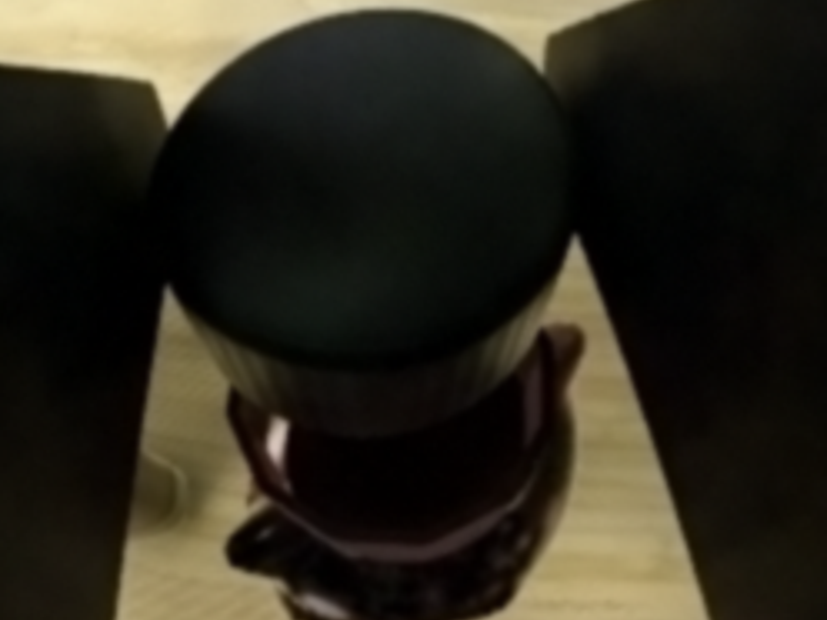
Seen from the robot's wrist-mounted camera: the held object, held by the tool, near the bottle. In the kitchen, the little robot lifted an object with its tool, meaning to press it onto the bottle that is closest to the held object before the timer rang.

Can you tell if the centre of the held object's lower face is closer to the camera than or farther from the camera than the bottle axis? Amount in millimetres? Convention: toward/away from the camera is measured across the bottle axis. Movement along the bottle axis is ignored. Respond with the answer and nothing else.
farther, 13 mm

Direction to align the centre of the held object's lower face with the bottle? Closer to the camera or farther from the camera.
closer

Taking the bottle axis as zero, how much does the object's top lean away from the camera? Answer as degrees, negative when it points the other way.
-1

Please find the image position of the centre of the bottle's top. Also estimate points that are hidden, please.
(390, 381)

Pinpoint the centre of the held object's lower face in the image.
(370, 257)

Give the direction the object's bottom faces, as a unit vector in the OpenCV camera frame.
[0.10, 0.57, 0.81]

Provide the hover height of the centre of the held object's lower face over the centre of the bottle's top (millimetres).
3 mm

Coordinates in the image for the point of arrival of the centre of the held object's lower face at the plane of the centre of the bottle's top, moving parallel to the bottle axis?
(372, 271)

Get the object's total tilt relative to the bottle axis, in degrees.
1 degree
